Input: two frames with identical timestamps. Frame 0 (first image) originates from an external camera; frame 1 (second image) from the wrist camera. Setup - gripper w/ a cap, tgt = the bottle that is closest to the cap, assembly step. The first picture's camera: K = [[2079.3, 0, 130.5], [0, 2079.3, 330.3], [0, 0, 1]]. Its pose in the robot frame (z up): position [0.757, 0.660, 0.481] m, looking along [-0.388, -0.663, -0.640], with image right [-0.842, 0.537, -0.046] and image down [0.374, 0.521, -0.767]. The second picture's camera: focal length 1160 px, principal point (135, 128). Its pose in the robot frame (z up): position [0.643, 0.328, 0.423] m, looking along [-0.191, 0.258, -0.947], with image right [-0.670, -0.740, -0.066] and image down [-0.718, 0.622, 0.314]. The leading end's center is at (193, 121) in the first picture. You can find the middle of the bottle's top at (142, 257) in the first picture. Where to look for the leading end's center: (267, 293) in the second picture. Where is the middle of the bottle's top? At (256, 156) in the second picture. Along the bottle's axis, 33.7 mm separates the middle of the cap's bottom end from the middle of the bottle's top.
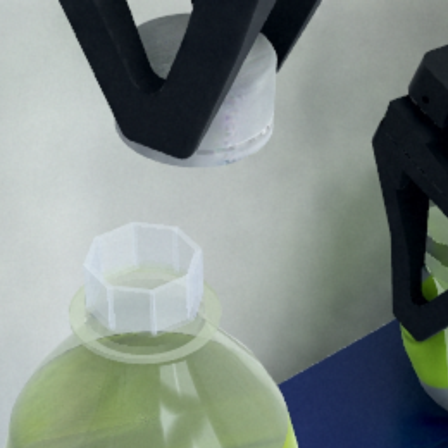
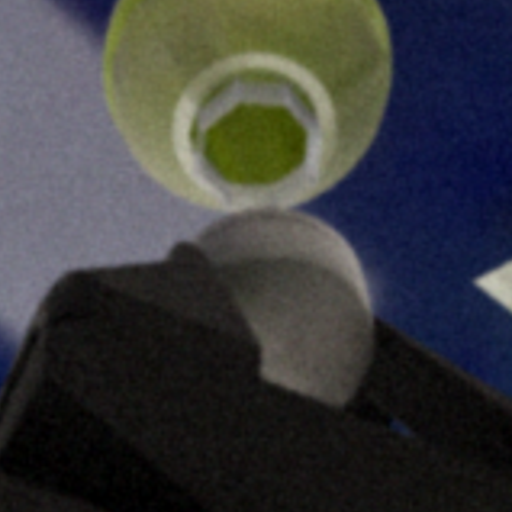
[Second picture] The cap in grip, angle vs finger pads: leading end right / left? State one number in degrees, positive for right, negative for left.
-1

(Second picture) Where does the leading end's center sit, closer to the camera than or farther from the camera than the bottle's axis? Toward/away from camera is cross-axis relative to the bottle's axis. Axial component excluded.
farther

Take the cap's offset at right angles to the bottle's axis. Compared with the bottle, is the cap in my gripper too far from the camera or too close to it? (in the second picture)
It's too far from the camera.

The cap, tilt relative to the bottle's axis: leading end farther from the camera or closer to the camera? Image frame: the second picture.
closer

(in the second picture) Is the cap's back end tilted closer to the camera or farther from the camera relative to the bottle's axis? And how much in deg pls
4° farther

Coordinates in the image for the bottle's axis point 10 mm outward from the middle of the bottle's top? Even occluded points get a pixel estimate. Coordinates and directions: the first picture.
(140, 218)

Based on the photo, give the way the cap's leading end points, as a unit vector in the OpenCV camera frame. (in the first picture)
[-0.02, 0.77, 0.64]

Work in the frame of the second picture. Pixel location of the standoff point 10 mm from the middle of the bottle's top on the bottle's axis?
(258, 175)

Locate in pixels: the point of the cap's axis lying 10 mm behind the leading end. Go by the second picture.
(270, 326)

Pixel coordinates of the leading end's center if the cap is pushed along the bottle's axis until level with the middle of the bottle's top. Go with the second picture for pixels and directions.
(259, 213)

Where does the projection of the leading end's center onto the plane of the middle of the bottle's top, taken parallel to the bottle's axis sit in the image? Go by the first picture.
(198, 258)
